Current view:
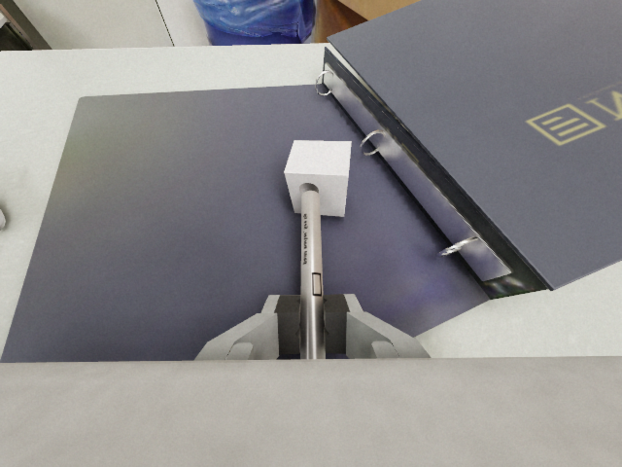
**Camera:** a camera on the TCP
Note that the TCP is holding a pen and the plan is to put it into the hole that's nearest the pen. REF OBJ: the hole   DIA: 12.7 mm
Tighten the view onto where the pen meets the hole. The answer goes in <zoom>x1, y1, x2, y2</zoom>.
<zoom>250, 140, 350, 240</zoom>
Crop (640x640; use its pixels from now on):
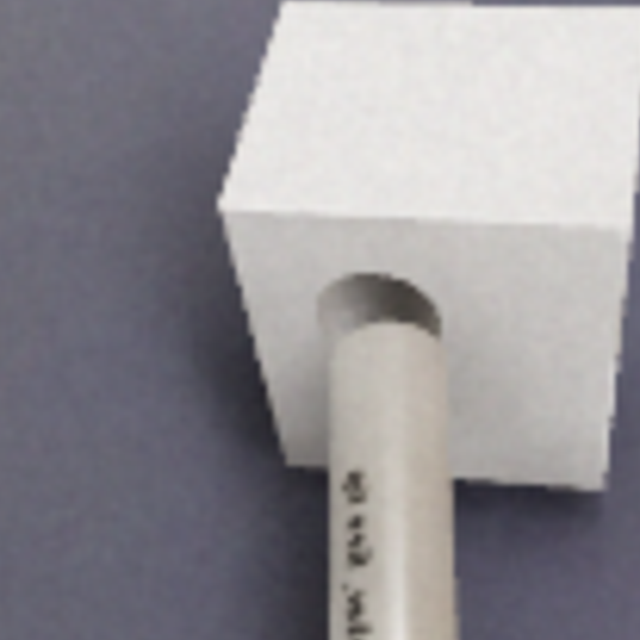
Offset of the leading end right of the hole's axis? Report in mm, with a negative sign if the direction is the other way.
1.7
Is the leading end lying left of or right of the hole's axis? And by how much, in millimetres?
right, 1.7 mm
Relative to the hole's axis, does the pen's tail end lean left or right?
right
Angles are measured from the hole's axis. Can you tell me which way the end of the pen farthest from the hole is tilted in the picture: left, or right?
Right
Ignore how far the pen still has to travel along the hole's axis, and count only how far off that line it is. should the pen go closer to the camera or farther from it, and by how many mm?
farther from the camera, 2.2 mm
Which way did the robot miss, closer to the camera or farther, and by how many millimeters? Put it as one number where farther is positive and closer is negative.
-2.2 mm
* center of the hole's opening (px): [378, 321]
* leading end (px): [389, 352]
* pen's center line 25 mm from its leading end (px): [392, 588]
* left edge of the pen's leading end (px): [332, 347]
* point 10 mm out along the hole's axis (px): [361, 399]
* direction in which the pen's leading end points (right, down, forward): [-0.01, -0.90, 0.44]
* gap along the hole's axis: 5.5 mm
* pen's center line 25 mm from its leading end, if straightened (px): [343, 574]
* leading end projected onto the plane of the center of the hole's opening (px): [398, 309]
